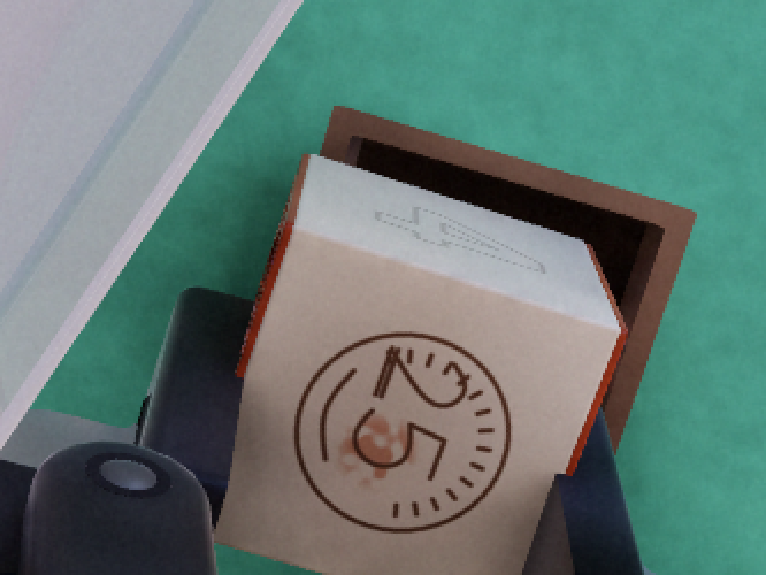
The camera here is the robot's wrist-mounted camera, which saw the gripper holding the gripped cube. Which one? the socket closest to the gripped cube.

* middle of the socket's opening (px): (462, 327)
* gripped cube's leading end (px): (401, 330)
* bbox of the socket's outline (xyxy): [268, 132, 665, 514]
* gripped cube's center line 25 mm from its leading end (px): (407, 417)
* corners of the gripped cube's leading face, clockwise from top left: (302, 148), (591, 242), (494, 499), (216, 415)
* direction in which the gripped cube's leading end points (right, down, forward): [-0.03, -0.30, 0.95]
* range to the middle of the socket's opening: 17.6 cm
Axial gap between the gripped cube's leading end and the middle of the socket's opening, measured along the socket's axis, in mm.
Unclear when looking along the axis: about 0 to 6 mm. A side view would settle it.
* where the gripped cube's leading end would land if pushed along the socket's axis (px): (403, 324)
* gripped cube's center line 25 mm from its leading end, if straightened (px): (377, 395)
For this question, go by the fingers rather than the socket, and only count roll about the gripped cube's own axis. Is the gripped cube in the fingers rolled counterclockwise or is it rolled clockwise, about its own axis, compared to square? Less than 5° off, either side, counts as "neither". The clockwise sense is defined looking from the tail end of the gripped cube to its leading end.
neither
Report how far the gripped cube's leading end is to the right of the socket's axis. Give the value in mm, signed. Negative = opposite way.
-6.0
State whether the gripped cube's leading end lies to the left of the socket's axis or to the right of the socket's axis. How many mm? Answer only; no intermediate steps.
left, 6.0 mm
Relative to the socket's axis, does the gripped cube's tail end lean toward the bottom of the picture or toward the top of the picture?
down
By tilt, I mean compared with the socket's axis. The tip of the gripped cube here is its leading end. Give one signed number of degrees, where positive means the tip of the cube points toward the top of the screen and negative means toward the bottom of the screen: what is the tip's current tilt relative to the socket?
5
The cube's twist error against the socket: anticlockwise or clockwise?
The twist error is clockwise.
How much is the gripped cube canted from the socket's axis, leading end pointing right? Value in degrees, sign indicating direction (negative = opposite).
-6
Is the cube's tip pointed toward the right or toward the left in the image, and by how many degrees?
Toward the left, 6°
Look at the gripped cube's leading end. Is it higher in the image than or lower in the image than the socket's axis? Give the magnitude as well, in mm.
higher, 0.2 mm
